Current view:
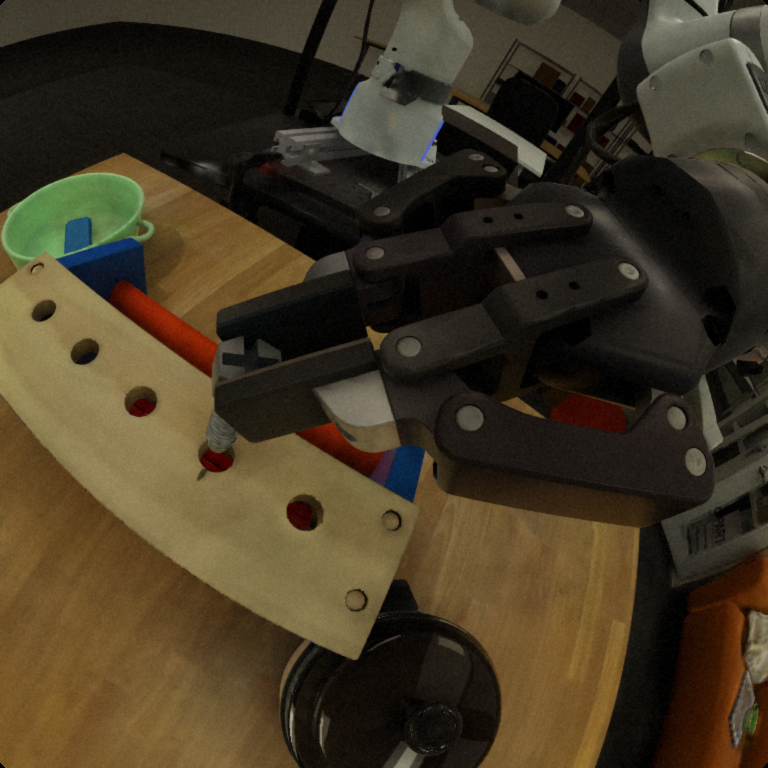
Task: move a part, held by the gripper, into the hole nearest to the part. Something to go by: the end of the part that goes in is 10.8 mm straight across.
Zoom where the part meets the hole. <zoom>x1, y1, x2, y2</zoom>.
<zoom>170, 400, 270, 500</zoom>
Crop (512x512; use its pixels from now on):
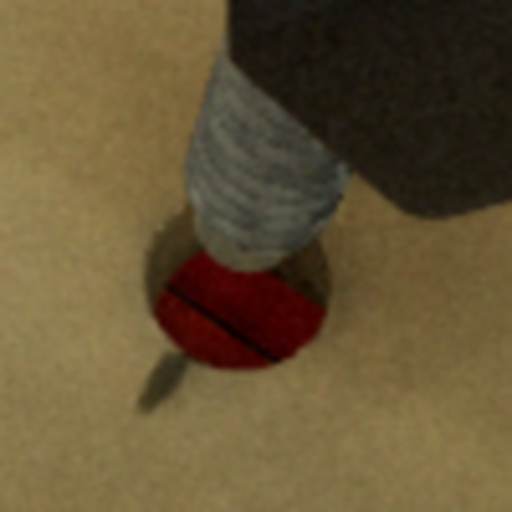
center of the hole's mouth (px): (238,279)
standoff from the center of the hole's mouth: 10.3 mm
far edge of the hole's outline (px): (236,192)
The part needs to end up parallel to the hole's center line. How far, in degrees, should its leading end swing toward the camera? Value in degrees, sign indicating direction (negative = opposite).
-1
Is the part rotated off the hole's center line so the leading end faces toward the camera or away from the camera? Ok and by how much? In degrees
toward, 1°
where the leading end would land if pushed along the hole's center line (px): (244,281)
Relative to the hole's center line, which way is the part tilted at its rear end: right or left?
right
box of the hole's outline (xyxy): [145, 193, 330, 370]
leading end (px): (243,227)
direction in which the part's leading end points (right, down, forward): [-0.52, 0.53, 0.67]
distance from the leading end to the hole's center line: 0.5 mm
